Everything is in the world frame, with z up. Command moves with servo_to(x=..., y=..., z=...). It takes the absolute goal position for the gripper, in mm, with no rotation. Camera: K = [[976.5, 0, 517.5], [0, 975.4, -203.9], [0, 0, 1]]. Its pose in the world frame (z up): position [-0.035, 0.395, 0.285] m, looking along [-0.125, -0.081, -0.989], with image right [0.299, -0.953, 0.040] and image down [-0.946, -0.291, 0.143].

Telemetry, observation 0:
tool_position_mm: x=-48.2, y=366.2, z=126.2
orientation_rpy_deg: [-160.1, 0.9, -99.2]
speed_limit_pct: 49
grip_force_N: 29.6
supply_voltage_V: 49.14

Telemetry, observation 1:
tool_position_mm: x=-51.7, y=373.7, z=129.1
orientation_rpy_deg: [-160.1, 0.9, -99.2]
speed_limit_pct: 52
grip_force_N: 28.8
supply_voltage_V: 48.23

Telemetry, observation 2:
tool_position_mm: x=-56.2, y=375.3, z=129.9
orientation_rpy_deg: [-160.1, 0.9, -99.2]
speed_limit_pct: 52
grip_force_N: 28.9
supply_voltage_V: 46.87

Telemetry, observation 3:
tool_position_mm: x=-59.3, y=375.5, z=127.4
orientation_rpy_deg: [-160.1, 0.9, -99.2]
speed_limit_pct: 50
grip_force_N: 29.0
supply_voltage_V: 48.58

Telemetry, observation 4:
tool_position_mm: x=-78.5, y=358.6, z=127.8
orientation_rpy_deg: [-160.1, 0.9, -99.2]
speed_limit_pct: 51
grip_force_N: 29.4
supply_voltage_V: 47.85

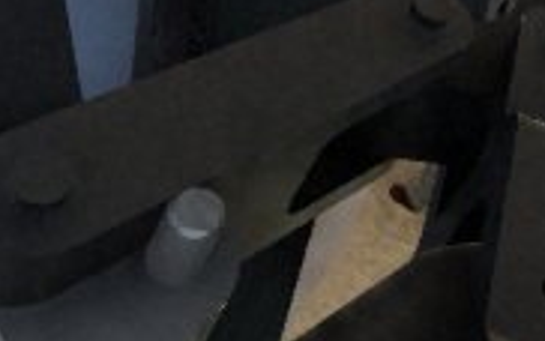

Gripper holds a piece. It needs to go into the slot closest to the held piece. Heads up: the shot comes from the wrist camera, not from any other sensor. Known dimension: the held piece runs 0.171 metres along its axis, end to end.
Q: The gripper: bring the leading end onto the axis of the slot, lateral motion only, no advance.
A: servo_to(x=-77.3, y=359.5, z=125.7)
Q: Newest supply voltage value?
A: 47.85 V
